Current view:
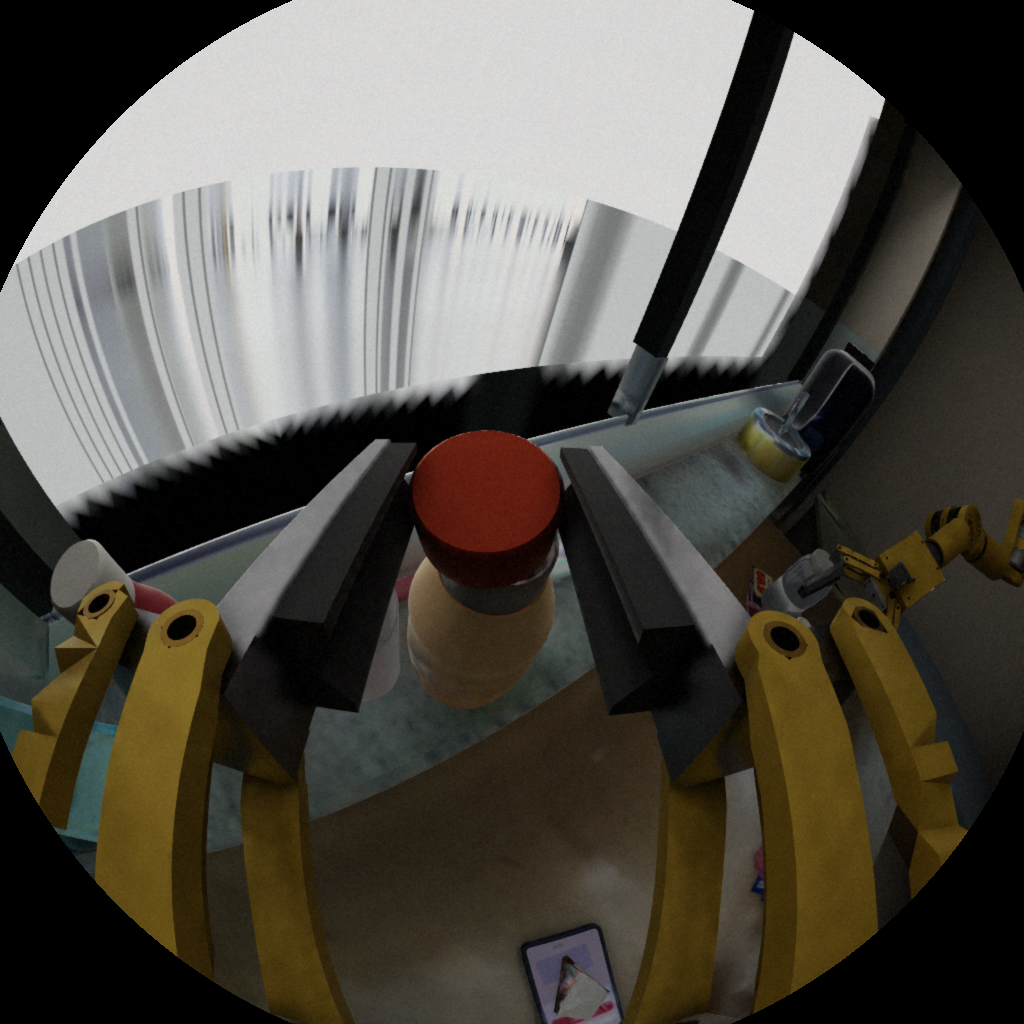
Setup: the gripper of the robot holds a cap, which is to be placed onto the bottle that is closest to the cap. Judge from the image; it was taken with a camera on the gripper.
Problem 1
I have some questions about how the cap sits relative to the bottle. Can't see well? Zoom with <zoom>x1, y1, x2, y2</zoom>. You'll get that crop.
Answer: <zoom>340, 380, 600, 640</zoom>
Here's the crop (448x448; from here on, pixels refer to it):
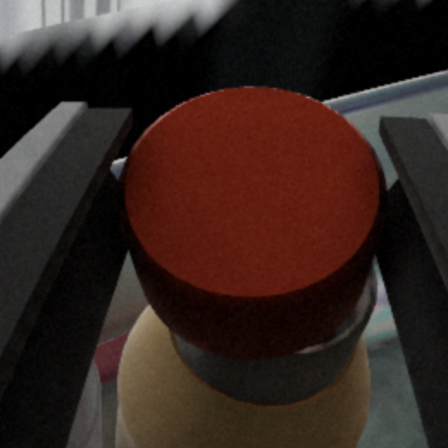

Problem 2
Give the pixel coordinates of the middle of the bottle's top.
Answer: [280, 270]

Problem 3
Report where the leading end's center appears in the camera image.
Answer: [253, 248]

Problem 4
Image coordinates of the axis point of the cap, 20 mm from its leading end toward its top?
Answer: [252, 180]

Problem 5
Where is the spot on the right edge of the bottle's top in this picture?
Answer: [377, 297]

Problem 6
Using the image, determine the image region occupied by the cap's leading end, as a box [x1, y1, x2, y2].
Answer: [136, 155, 369, 358]

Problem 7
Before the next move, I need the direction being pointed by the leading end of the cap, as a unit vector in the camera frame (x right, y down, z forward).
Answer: [-0.05, 0.52, 0.85]

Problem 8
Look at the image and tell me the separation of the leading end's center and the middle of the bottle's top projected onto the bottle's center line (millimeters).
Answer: 5.0 mm

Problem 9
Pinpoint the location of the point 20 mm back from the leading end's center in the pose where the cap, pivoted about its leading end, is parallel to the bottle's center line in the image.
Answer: [275, 165]

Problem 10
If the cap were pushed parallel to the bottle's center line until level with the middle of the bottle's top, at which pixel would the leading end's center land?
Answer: [248, 266]

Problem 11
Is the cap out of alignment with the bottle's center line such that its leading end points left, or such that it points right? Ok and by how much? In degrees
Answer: Right, 7.2°

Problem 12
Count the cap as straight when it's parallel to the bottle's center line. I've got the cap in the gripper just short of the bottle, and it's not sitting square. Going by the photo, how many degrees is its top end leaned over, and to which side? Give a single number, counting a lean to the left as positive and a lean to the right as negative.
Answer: 7.2°

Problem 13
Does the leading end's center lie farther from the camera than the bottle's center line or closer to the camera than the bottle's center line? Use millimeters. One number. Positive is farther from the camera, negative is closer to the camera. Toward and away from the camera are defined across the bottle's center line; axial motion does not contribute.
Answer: -1.2

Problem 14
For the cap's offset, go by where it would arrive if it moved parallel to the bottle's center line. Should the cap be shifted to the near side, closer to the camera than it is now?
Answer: No

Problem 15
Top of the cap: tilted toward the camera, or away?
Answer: Toward

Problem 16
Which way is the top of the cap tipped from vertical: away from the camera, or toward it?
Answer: toward

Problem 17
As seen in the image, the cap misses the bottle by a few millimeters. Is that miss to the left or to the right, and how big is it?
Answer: To the left, 5.6 mm

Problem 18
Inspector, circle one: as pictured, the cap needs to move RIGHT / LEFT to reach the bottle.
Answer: Right

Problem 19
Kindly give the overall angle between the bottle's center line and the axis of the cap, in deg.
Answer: 13.3°
